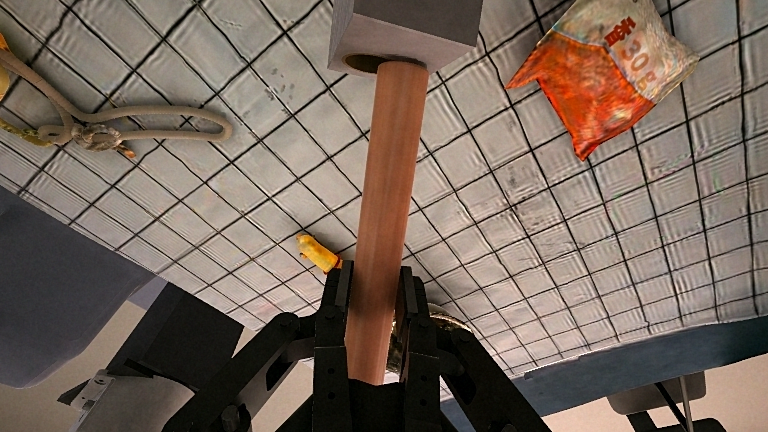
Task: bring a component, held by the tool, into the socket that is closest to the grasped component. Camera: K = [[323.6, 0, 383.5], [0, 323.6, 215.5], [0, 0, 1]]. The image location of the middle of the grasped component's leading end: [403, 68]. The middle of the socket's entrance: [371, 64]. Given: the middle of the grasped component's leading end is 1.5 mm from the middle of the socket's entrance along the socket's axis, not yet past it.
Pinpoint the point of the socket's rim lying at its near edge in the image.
[371, 55]

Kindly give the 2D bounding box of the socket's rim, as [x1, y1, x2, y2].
[345, 54, 397, 73]

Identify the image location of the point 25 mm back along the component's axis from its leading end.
[397, 119]

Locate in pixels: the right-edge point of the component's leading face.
[429, 72]

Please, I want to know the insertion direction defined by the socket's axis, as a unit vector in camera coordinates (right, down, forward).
[0.13, -0.98, -0.12]

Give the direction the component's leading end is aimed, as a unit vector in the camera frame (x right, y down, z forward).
[0.13, -0.98, -0.17]

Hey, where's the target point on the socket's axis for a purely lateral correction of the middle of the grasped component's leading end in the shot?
[371, 67]

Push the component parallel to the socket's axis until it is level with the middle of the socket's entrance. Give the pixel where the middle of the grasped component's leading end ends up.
[404, 65]

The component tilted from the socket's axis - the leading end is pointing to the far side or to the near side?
near side

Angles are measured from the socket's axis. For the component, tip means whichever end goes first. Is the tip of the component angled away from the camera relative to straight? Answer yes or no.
no

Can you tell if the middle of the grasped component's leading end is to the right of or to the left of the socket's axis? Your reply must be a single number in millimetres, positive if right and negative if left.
16.7

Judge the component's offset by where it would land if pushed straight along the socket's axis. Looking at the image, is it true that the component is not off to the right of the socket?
No

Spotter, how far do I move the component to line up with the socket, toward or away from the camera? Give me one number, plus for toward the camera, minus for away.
-5.9 mm

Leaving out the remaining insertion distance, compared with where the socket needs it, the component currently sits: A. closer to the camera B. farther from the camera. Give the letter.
A

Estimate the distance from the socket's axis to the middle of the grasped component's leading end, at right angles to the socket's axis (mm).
17.7
